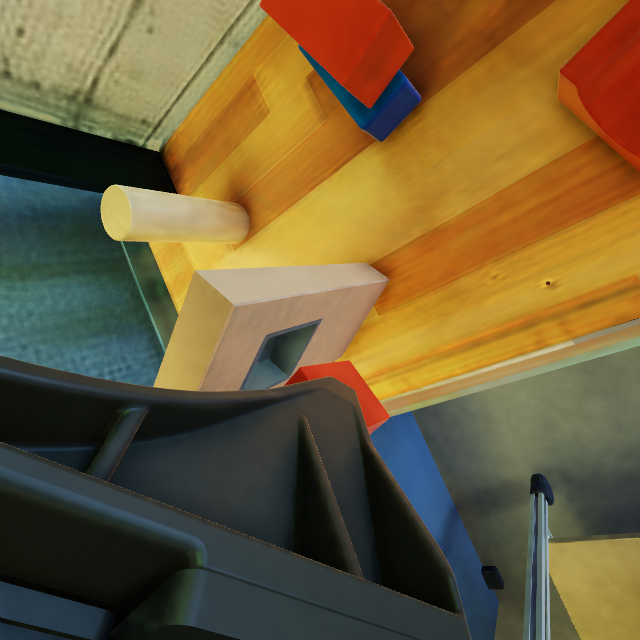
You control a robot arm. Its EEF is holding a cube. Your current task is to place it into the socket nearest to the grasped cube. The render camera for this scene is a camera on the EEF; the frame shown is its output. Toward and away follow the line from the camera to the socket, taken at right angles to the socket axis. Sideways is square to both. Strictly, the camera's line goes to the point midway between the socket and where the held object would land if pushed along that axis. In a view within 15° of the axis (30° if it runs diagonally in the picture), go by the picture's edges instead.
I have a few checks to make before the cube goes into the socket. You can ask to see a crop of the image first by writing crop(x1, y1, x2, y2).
crop(120, 250, 350, 480)
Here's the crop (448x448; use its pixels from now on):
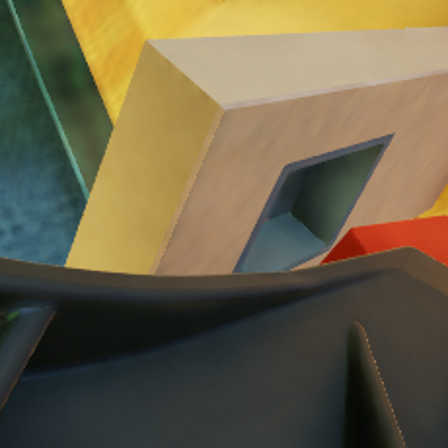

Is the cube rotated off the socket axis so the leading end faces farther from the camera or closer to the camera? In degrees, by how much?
Farther, 4 degrees

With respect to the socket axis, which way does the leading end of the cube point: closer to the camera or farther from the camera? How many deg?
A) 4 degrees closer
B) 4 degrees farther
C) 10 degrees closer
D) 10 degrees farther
B

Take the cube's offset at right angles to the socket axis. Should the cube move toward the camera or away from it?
away

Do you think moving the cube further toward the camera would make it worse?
Yes

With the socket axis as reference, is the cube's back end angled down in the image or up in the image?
Down

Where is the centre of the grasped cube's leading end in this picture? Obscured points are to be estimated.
[361, 263]

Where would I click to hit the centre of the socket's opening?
[310, 214]

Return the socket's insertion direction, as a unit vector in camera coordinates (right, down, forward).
[-0.74, -0.59, 0.34]

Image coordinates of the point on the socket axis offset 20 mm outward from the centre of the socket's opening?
[376, 273]

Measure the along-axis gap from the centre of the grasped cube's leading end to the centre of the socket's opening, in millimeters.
18.3 mm

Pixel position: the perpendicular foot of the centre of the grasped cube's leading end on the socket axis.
[370, 268]

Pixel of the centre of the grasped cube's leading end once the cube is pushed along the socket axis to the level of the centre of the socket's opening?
[298, 207]

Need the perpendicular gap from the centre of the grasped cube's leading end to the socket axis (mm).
8.2 mm
